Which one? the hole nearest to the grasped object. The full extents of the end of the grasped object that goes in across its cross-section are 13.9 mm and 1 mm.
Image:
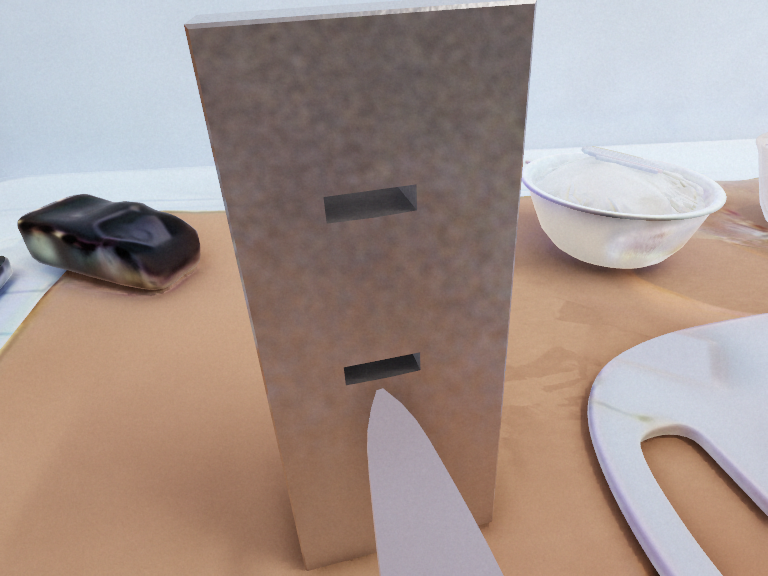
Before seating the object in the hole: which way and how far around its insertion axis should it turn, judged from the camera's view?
counterclockwise 11°
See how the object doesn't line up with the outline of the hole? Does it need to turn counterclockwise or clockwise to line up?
counterclockwise
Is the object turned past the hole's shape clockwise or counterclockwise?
clockwise
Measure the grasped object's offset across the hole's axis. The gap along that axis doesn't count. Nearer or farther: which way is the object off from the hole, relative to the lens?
Nearer
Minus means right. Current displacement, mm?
2 mm
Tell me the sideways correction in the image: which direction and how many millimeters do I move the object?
Right, 2 mm
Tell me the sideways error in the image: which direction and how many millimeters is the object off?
Left, 2 mm
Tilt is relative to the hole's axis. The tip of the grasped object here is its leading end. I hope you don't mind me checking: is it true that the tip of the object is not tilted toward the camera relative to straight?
No
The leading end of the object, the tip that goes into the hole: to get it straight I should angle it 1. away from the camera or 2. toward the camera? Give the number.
1
